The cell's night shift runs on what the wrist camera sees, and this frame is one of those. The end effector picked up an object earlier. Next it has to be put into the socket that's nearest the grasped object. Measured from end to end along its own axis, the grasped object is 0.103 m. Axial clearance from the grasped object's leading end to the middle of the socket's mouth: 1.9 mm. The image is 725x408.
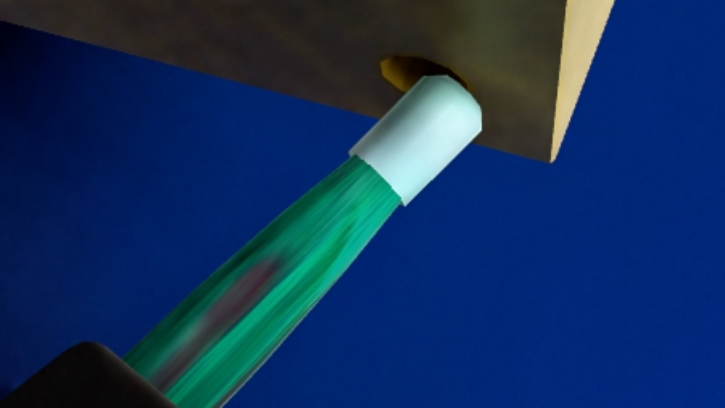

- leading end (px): [463, 92]
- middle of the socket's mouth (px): [423, 79]
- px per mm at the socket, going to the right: 13.9
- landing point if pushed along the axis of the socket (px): [472, 67]
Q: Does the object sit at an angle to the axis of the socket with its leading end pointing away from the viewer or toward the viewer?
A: toward
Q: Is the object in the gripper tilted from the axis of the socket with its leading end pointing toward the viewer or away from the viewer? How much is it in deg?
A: toward, 10 degrees
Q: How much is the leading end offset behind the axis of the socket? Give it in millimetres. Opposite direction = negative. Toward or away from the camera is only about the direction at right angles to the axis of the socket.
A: -4.4
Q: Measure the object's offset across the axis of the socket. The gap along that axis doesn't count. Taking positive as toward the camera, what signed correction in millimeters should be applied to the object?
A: -4.4 mm
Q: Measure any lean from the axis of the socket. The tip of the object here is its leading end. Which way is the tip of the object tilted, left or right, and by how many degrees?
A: Right, 24 degrees
